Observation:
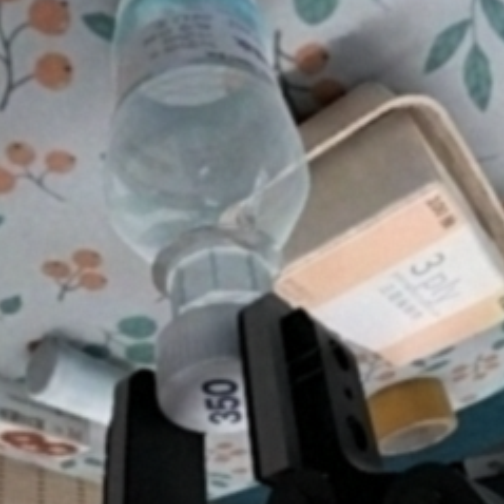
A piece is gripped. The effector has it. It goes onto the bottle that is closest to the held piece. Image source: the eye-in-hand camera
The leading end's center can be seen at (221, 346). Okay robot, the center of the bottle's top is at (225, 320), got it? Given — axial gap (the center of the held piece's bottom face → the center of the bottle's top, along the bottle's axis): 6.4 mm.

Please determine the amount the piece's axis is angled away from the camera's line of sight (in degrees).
53

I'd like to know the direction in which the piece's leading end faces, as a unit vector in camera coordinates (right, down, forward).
[-0.17, -0.69, 0.70]

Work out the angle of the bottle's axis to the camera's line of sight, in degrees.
57

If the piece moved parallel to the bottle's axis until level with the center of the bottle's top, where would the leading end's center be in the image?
(218, 322)

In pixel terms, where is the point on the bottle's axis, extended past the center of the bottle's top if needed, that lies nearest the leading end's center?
(229, 344)

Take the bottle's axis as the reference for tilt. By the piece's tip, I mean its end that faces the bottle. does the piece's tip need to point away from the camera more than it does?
no

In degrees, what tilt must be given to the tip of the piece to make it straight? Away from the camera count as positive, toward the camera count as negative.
-7°

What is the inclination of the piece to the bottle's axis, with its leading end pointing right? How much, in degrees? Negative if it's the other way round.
0

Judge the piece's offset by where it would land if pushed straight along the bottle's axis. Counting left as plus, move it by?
-1.8 mm
